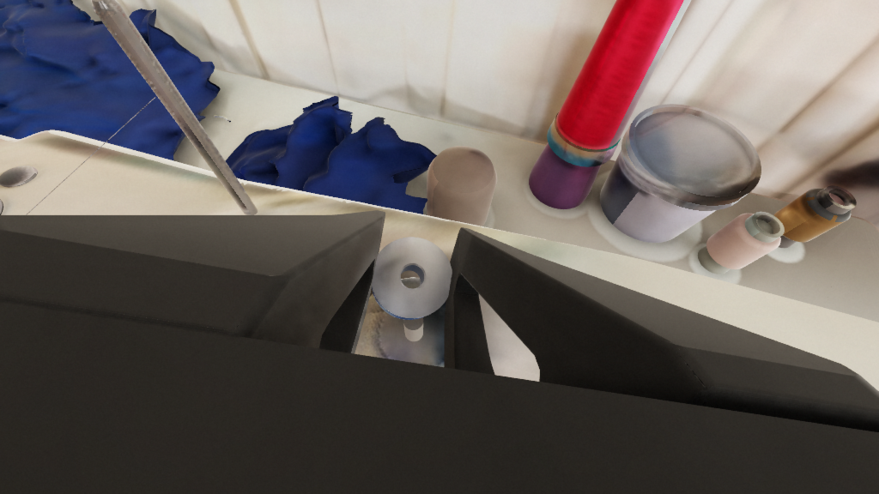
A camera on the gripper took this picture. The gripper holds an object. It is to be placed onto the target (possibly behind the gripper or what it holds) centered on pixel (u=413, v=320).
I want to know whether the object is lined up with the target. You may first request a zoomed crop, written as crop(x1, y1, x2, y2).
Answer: crop(350, 200, 490, 340)
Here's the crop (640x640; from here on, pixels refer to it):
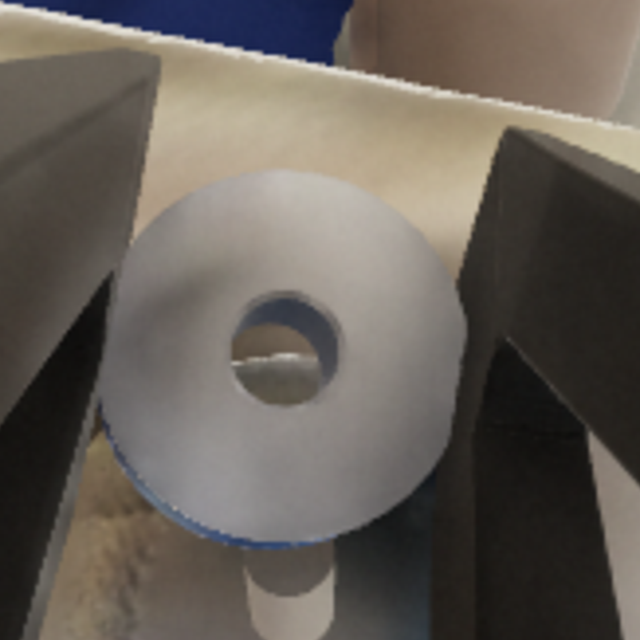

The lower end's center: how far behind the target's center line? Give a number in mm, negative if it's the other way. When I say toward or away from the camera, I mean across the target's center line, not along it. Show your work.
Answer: Lower end at (270, 373), target at (288, 552)
Gap along the axis ≈ 5.7 mm
Pushed straight on, it lands at (273, 409)
Its miss has a component of 143.0 px away from the viewer
Scale that way ≈ 15.26 px/mm
Offset = 143.0 / 15.26 = 9.4 mm
So: 9.4

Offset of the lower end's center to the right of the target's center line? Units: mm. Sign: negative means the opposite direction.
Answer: -0.4

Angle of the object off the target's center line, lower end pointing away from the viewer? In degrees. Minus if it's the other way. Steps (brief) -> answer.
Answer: Lower end at (270, 373)
10 mm back along its center line: (287, 347)
If it were straight, that would be at (265, 301)
The difference has a component of 44.7 px toward the viewer
At about 16.41 px/mm, that's 44.7 / 16.41 = 2.7 mm
Its top leans asin(2.7 / 10) = 16° that way, so its lower end points away from the viewer
So: 16

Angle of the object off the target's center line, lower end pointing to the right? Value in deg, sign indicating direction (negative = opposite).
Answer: -6

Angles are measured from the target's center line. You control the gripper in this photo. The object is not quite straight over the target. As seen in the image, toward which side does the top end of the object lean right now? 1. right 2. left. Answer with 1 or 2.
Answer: 1

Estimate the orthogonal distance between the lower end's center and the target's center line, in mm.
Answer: 9.4

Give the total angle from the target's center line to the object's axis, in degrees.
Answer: 17
